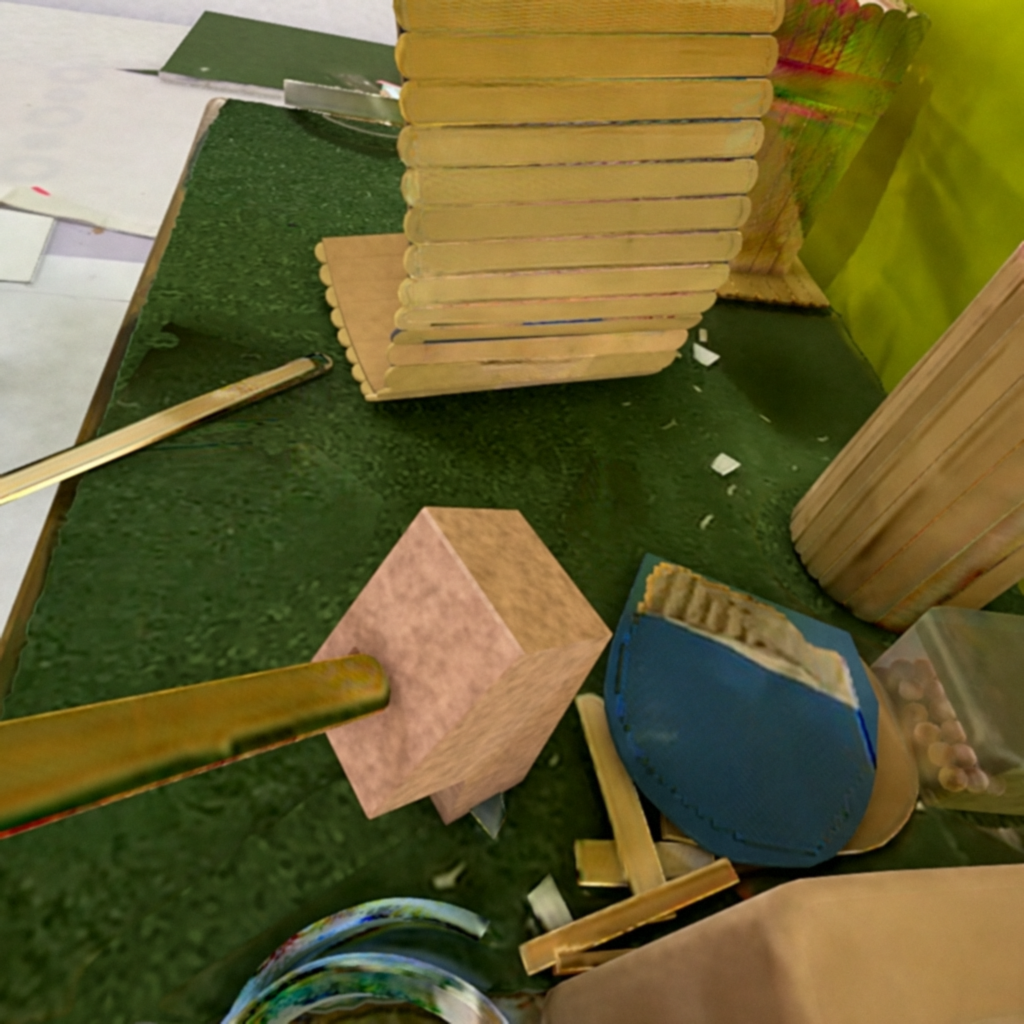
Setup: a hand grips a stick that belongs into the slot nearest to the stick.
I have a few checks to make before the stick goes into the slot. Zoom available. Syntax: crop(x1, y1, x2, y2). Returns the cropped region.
crop(100, 490, 530, 920)
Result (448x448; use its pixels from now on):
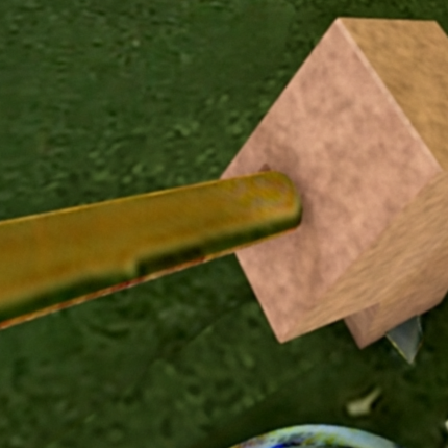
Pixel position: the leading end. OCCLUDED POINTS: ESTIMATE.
[296, 197]
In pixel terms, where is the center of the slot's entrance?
[276, 195]
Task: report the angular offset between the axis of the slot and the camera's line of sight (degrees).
51
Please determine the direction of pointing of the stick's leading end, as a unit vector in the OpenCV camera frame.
[0.42, 0.06, 0.90]
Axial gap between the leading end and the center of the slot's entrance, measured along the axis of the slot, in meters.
0.003 m
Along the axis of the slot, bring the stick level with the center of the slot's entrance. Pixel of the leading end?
[309, 194]
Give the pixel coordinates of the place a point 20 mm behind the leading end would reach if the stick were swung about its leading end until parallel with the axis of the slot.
[182, 222]
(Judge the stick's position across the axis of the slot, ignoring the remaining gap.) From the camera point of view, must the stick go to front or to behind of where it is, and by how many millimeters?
To behind, 8 mm
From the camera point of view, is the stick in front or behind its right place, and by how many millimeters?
In front, 8 mm
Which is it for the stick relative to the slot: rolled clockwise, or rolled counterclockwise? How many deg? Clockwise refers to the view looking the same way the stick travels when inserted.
17 deg clockwise
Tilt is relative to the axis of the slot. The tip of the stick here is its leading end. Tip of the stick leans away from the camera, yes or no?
Yes
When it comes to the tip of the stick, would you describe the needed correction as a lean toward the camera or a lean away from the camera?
Toward
